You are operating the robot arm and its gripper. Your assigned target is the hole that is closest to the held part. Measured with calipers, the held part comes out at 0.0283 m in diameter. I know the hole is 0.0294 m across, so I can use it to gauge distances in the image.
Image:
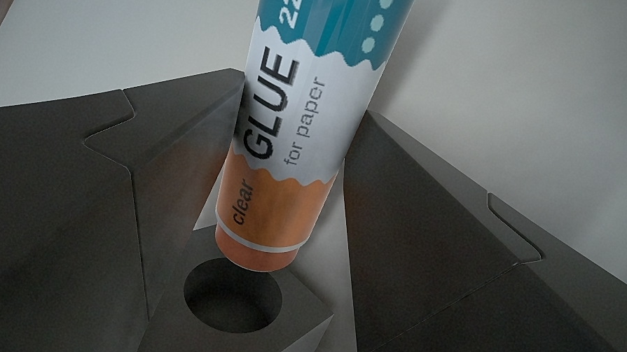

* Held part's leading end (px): (255, 244)

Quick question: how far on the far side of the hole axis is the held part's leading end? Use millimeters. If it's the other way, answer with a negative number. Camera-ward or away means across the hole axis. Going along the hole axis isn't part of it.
+10.1

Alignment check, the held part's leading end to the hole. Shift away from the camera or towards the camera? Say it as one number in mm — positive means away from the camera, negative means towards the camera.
-10.1

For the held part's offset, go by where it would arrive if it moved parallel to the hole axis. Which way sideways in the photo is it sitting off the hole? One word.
right
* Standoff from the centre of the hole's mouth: 11.2 mm
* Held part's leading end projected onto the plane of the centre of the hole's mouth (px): (247, 270)

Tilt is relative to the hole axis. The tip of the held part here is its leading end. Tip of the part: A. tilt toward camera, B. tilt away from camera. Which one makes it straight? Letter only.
A
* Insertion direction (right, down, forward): [-0.29, 0.83, 0.48]
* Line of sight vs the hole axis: 45°
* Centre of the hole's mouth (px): (234, 291)
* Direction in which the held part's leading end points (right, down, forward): [-0.29, 0.77, 0.56]
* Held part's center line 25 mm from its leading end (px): (277, 178)
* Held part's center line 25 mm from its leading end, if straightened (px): (277, 174)
